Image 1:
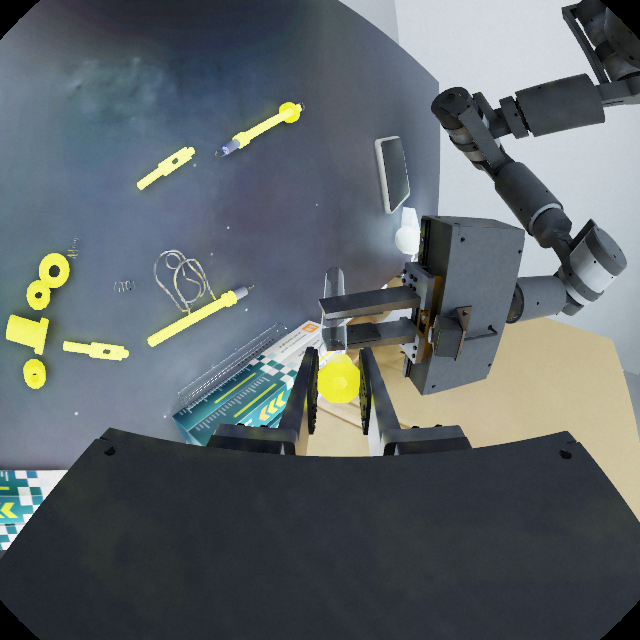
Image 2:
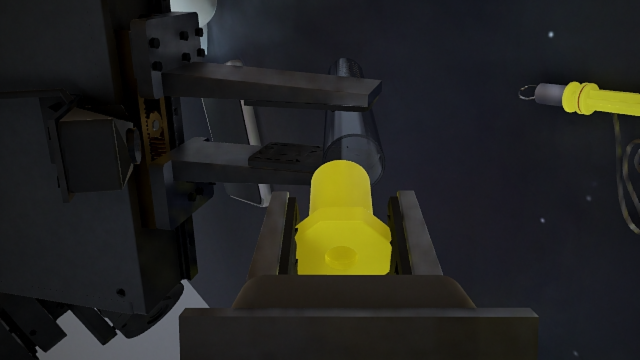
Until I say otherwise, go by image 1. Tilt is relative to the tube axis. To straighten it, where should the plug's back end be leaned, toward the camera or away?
It should be leaned away from the camera.

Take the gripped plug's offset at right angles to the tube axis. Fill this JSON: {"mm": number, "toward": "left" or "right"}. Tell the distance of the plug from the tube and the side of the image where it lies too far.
{"mm": 4.1, "toward": "right"}

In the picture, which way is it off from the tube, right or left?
right
